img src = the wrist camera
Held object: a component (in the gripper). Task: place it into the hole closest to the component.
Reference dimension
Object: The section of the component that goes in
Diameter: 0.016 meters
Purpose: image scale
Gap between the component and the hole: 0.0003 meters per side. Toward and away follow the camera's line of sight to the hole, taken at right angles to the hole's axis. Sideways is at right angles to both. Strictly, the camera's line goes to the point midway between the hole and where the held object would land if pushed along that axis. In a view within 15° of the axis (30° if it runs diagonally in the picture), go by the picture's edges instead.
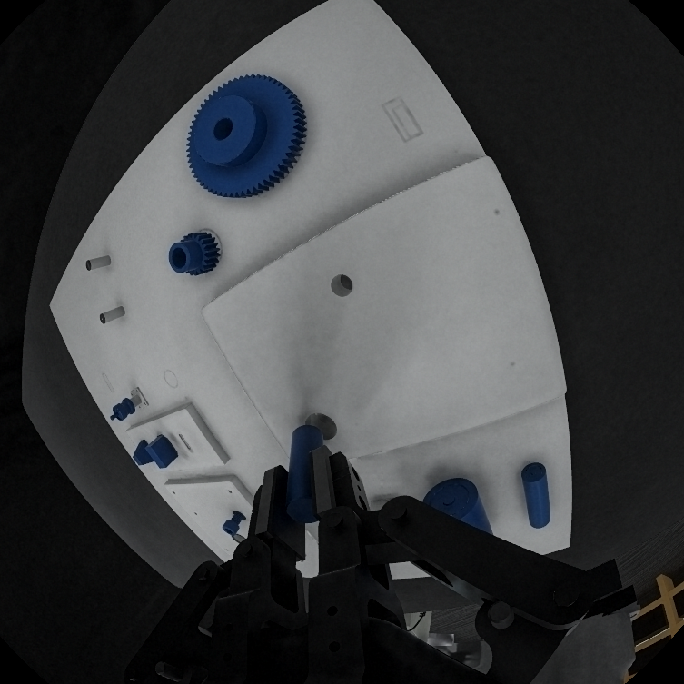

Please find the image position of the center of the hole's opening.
(320, 427)

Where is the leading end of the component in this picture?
(307, 437)

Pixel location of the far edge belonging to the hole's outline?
(314, 437)

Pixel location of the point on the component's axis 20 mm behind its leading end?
(307, 462)

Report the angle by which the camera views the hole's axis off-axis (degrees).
42

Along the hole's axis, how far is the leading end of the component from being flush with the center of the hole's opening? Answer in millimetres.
5.9 mm

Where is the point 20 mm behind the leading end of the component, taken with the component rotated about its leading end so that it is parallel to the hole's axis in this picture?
(292, 463)

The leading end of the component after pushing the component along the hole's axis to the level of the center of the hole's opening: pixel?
(311, 430)

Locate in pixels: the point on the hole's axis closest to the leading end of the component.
(317, 434)

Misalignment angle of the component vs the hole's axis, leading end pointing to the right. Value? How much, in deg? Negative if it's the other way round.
-17

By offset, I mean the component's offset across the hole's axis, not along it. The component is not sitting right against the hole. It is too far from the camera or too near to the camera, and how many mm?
Too far from the camera, by 5.4 mm.

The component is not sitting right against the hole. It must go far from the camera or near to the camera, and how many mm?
Near to the camera, by 5.4 mm.

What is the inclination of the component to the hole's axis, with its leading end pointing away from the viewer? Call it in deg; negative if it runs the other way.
13

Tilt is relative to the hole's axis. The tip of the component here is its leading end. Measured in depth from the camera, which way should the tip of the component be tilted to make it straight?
Toward the camera
